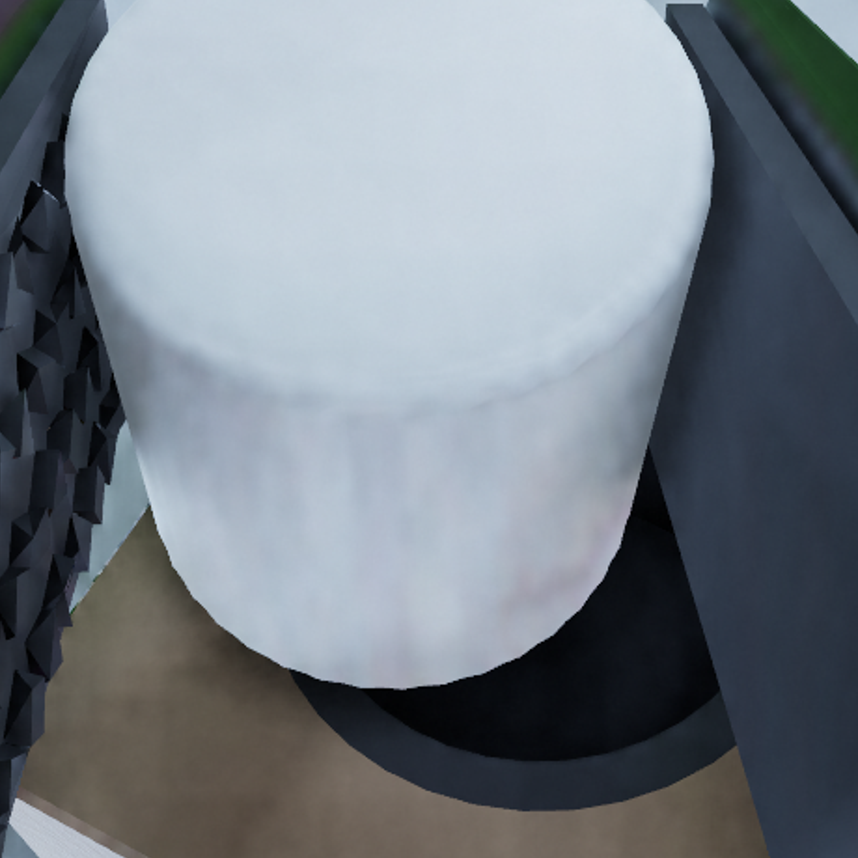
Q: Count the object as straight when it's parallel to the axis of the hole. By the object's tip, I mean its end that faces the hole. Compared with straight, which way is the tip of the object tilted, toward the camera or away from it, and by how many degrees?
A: Away from the camera, 8.0°
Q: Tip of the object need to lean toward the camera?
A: Yes
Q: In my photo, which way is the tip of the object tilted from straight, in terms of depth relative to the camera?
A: Away from the camera
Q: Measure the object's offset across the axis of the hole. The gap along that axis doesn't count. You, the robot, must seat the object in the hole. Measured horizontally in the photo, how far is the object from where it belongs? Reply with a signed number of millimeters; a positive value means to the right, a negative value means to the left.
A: -8.7 mm
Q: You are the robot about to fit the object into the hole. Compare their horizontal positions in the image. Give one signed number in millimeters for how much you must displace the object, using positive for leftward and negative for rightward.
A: -8.7 mm
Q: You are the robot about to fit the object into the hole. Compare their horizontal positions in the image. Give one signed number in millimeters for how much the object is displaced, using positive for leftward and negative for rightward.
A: +8.7 mm
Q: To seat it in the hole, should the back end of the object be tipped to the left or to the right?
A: left
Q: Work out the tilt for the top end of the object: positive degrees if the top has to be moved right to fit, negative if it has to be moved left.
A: -6.9°
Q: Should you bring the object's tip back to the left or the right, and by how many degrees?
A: The right, 6.9°
